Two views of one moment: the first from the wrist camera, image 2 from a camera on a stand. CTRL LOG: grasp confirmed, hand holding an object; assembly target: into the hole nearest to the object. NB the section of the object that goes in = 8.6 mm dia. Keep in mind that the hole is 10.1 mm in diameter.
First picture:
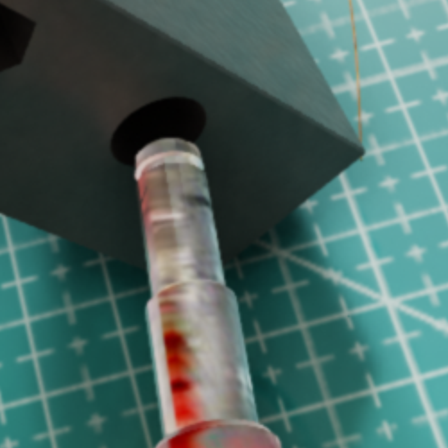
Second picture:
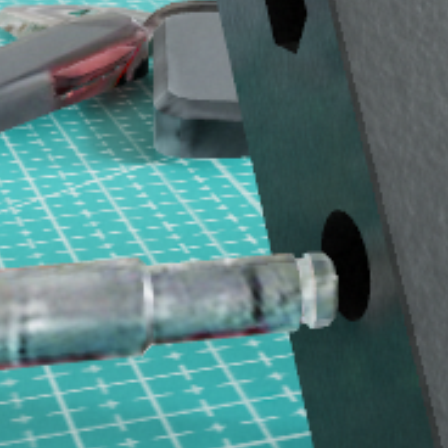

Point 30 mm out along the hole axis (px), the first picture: [277, 381]
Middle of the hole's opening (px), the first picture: [158, 132]
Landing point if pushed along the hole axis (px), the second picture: [345, 285]
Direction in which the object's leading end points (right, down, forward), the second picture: [0.96, -0.02, 0.27]
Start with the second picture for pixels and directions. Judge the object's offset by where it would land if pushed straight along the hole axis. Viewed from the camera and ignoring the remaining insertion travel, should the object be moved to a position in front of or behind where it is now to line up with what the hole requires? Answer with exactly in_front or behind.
in_front
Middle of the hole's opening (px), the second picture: [345, 265]
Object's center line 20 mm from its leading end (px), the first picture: [194, 328]
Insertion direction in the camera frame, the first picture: [-0.37, -0.74, 0.56]
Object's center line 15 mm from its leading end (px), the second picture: [169, 303]
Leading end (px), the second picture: [332, 288]
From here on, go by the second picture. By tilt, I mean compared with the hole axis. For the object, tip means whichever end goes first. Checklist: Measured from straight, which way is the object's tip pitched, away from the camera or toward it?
The tip is pitched 12° toward the camera.
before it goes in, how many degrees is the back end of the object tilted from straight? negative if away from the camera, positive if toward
-12°
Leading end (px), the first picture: [166, 153]
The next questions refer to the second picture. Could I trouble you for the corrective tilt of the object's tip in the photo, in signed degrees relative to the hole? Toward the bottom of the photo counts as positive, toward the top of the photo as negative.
-5°
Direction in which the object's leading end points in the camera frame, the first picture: [-0.14, -0.81, 0.57]
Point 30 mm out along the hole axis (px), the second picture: [26, 325]
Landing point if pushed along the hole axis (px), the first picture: [161, 143]
